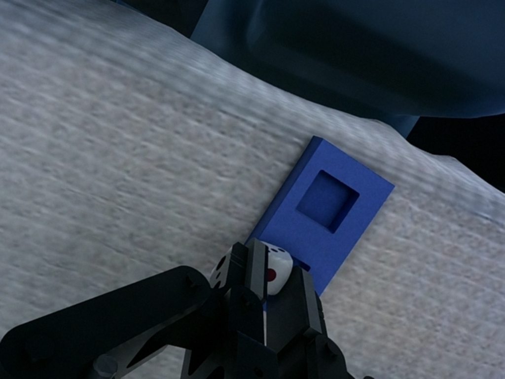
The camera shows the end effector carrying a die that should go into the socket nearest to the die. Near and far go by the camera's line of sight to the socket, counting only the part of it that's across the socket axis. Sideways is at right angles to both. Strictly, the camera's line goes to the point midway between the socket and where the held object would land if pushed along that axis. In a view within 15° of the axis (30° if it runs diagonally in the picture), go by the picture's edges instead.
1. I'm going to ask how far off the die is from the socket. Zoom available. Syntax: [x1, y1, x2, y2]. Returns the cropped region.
[210, 180, 360, 330]
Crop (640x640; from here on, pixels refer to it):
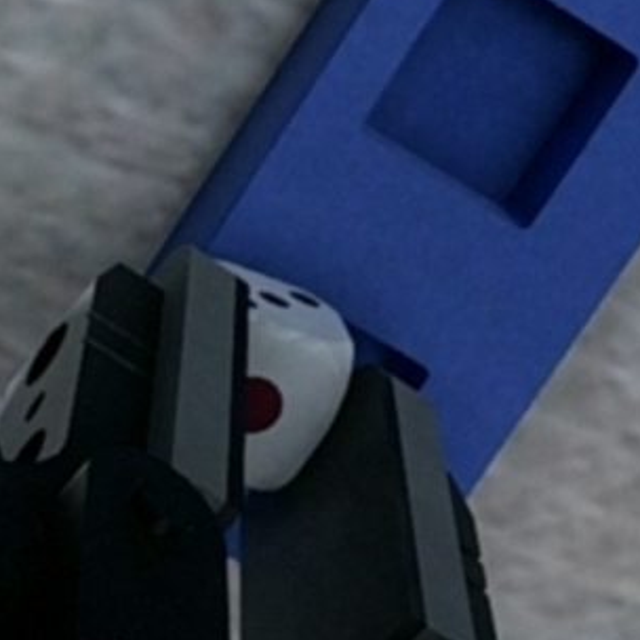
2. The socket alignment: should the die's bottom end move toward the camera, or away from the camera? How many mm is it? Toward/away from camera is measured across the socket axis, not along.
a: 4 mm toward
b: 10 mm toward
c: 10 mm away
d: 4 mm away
c
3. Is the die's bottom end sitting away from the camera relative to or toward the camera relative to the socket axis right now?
Toward
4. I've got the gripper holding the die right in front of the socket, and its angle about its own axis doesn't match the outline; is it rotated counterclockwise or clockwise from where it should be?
It's rotated 10° counterclockwise from where it should be.
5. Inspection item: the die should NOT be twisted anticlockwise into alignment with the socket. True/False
True
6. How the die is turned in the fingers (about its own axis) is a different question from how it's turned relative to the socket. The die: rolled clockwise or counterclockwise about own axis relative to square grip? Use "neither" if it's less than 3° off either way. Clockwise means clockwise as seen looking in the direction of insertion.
Counterclockwise
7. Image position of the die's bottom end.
[232, 342]
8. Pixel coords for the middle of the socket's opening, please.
[292, 406]
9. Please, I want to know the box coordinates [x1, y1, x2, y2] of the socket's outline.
[150, 271, 433, 537]
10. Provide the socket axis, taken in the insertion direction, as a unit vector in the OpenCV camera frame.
[-0.10, -0.20, 0.97]
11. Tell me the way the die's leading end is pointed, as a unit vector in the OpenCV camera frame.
[-0.09, -0.20, 0.98]
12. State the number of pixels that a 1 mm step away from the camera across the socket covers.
8.8
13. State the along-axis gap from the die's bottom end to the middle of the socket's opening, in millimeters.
3
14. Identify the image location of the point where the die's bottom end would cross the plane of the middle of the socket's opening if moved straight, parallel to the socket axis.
[229, 333]
